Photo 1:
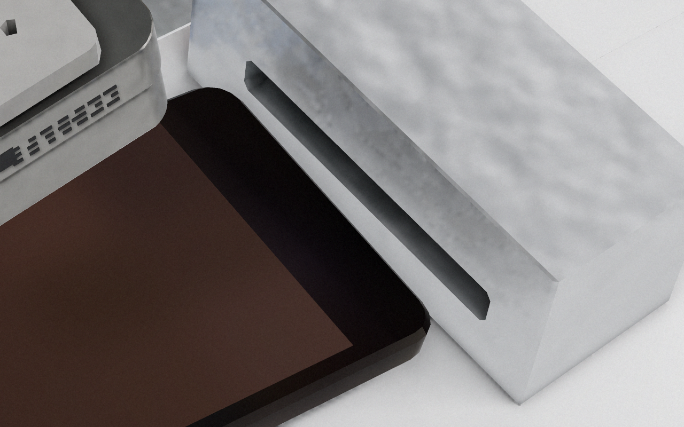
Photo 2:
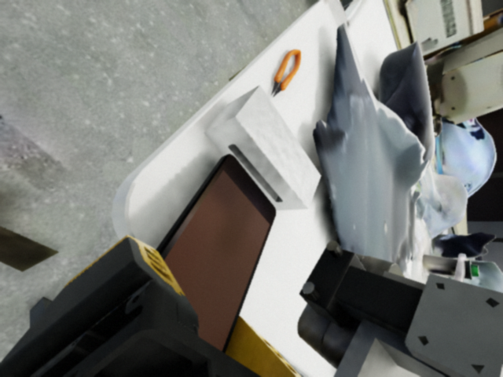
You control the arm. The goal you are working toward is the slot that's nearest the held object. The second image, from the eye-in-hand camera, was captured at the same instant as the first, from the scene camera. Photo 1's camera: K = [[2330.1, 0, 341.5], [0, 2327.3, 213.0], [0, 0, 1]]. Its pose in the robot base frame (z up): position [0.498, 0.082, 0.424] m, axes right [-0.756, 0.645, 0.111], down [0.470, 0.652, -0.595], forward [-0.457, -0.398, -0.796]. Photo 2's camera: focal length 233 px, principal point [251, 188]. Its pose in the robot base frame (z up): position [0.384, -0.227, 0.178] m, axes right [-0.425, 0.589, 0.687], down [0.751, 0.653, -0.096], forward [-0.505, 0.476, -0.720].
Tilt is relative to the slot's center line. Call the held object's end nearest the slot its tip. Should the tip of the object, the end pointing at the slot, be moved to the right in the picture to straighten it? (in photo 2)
Yes

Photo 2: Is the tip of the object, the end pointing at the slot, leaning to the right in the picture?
No
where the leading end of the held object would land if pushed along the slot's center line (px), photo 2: [257, 175]
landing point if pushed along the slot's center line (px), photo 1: [362, 186]
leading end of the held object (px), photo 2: [253, 183]
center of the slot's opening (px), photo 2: [257, 175]
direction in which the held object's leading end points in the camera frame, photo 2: [0.35, -0.69, 0.64]
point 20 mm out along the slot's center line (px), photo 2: [248, 191]
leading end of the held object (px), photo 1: [327, 208]

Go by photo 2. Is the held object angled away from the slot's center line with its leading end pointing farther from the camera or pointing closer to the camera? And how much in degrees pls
farther, 9°

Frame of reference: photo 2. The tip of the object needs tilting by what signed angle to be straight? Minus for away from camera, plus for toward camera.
+9°

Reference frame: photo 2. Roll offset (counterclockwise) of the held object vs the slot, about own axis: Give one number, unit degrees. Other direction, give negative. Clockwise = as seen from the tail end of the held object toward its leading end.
0
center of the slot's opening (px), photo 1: [362, 187]
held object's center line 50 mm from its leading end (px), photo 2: [232, 225]
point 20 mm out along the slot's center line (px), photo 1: [293, 230]
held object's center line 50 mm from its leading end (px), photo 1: [141, 289]

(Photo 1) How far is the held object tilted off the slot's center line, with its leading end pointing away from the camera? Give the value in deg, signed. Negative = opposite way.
7

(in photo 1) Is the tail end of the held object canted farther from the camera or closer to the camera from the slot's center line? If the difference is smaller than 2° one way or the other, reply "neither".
closer
